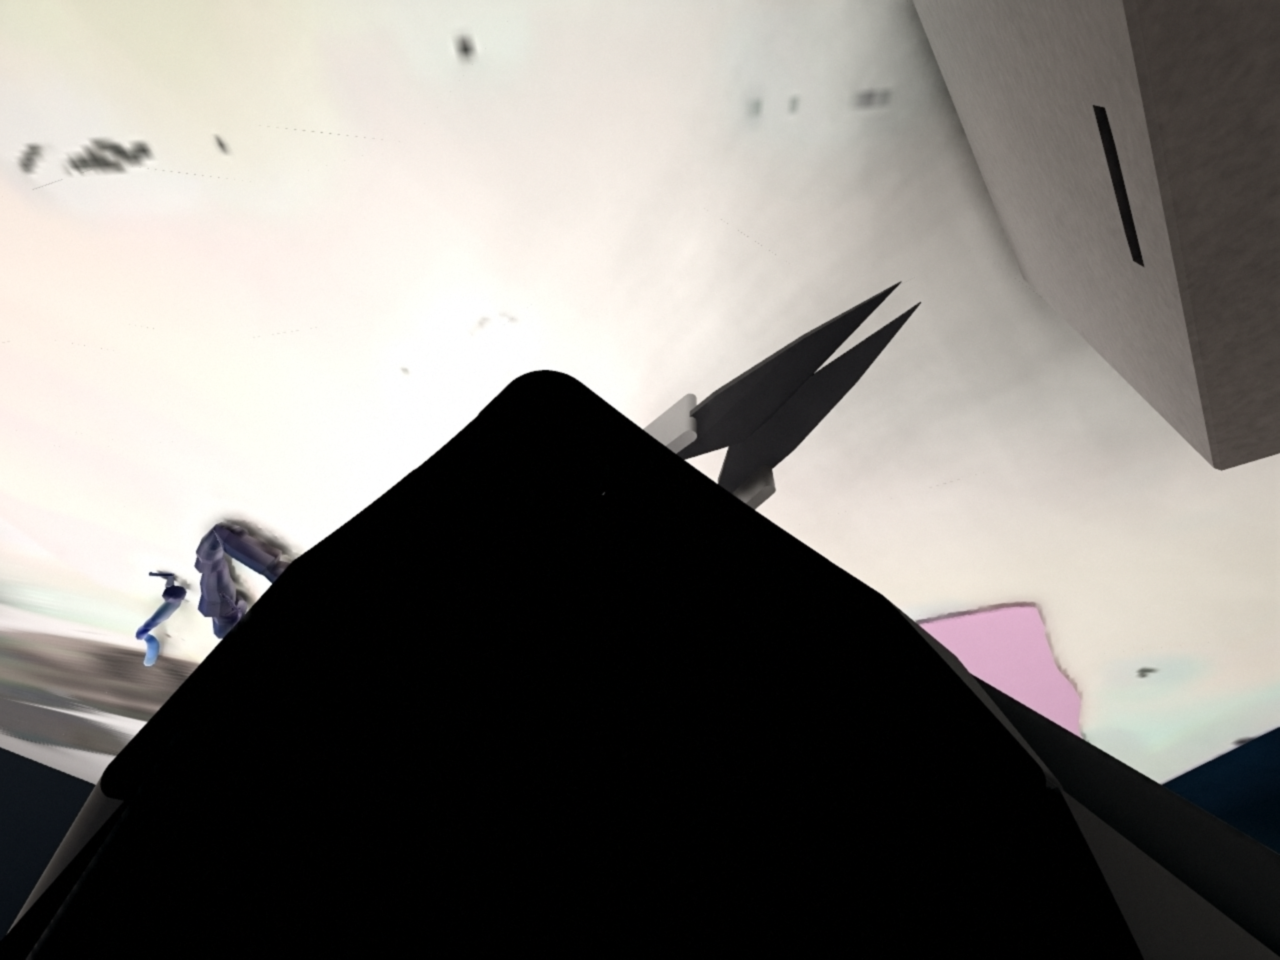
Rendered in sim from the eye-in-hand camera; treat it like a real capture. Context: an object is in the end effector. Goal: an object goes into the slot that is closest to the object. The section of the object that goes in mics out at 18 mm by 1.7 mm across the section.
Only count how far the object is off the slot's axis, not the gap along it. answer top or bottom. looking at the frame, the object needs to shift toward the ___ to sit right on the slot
bottom

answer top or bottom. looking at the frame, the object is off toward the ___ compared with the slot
top

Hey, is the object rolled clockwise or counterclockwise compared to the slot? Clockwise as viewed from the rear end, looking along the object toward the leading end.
Clockwise

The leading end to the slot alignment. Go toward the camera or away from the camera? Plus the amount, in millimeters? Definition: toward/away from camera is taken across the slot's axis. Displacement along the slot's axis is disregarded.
Away, 0.1 mm

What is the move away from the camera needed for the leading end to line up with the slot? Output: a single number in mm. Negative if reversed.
0.1

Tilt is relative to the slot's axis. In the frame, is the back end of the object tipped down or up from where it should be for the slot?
down

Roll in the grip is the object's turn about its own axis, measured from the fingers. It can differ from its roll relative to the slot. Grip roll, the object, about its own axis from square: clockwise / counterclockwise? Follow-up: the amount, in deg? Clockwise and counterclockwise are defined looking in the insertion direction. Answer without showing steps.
Clockwise, 12 deg

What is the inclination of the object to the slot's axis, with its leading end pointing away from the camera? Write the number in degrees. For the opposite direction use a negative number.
-2

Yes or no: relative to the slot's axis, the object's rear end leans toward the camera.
No

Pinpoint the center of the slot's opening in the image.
[1120, 192]

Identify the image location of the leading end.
[911, 291]

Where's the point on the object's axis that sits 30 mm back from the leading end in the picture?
[737, 436]

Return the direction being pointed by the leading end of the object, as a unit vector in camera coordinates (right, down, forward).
[0.60, -0.55, -0.58]

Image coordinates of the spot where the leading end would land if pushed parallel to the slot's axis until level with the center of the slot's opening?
[1109, 171]

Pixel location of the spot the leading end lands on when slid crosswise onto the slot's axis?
[920, 308]

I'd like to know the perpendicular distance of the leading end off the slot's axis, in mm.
2.3 mm
